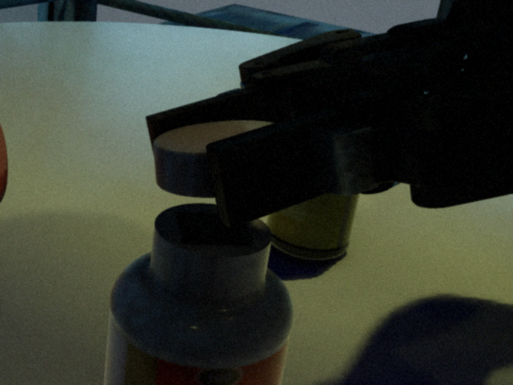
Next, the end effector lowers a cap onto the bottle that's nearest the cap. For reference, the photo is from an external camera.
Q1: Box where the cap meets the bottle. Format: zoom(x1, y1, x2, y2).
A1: zoom(60, 30, 310, 280)
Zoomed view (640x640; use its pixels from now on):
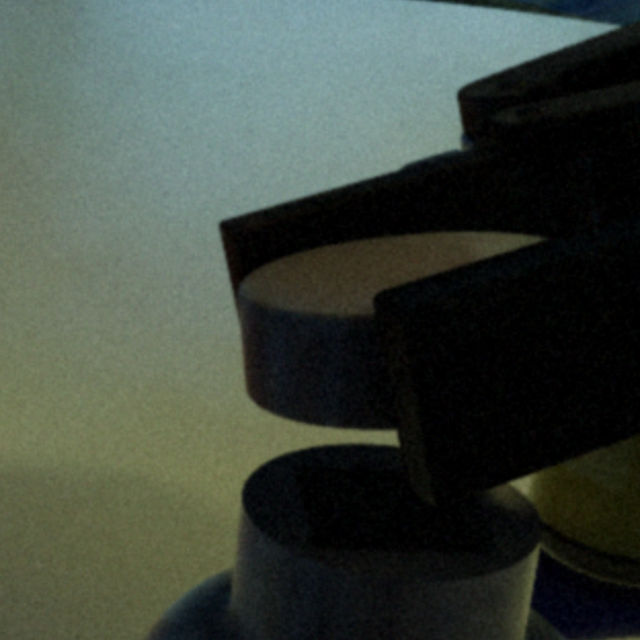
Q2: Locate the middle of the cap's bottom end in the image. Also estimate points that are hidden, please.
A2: (425,376)
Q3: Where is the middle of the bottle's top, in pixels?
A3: (393,507)
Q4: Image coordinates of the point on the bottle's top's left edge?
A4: (241,487)
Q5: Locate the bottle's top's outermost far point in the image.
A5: (402,446)
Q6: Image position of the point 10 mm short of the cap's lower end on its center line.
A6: (419,289)
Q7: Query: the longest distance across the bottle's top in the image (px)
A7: 303 px
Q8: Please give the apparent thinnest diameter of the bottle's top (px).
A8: 133 px
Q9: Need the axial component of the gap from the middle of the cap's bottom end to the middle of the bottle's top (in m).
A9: 0.017 m
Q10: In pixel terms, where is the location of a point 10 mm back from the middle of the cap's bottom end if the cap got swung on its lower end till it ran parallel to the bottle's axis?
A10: (437,292)
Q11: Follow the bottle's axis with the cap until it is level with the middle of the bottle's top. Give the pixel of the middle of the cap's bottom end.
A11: (407,507)
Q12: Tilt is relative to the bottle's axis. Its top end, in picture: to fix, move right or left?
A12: right
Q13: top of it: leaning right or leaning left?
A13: left
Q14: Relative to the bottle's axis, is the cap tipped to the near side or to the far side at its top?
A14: Far side
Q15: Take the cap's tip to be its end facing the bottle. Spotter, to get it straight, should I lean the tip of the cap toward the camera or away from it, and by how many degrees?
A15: Away from the camera, 5°
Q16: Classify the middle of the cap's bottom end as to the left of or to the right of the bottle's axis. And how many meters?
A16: Right, 0.002 m
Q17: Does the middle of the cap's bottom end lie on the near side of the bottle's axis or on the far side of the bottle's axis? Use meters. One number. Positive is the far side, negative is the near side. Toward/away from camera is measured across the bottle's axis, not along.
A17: 0.000
